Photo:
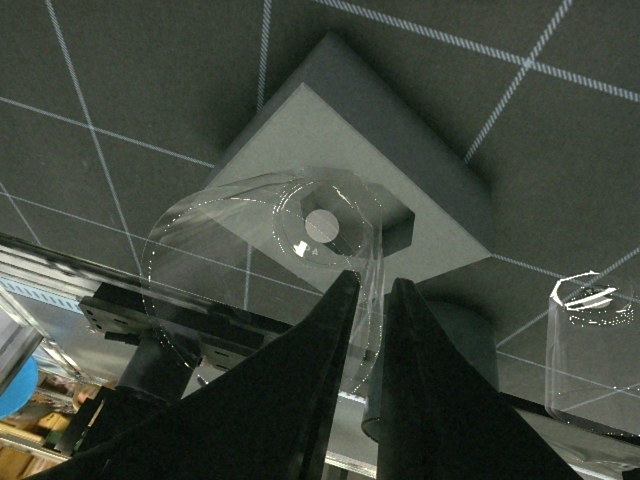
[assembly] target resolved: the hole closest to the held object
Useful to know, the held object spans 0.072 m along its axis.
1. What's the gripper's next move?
Tilt the held object's tail end 7 deg to the right and 28 deg further from the camera, pivoting on its leading end. Move the held object 12.6 mm to the right and 14.3 mm further from the camera. Then slide it straight in.

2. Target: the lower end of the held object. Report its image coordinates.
x=326, y=221

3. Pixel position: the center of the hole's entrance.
x=356, y=223

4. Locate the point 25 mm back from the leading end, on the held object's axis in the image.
x=308, y=243

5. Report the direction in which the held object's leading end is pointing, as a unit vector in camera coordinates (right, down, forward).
[0.27, -0.36, 0.89]

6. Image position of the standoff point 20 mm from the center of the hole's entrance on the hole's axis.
x=347, y=257

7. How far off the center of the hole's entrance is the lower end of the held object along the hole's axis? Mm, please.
15.9 mm

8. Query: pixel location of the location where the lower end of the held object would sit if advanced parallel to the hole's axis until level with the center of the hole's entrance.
x=335, y=194
